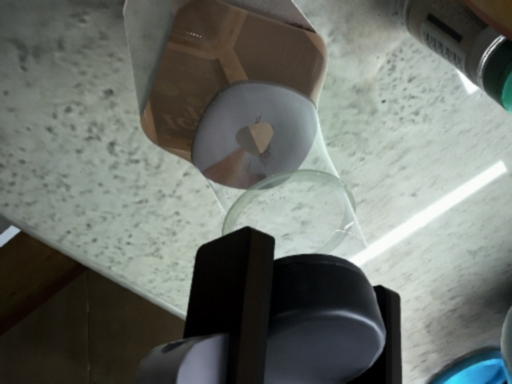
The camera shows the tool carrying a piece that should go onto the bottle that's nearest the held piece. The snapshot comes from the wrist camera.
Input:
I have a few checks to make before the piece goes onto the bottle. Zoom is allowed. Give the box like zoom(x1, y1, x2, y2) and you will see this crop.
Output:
zoom(160, 94, 450, 384)
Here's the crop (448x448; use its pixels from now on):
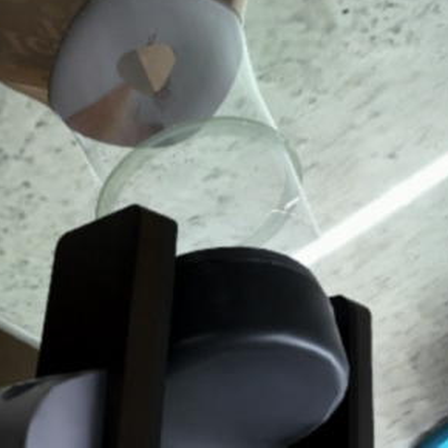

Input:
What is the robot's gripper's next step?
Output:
Swing the piece's rear end 5.6° to the right, pivoting on its leading end. Move the piece 8 mm to the right and 3 mm nearer to the camera. Then guide it straight on.
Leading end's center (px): [206, 324]
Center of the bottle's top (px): [238, 279]
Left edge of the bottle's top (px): [151, 314]
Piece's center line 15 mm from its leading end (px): [227, 405]
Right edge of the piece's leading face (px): [323, 288]
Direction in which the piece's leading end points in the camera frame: [-0.16, -0.67, 0.72]
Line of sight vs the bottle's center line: 53.4°
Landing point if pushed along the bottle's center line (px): [200, 305]
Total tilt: 5.6°
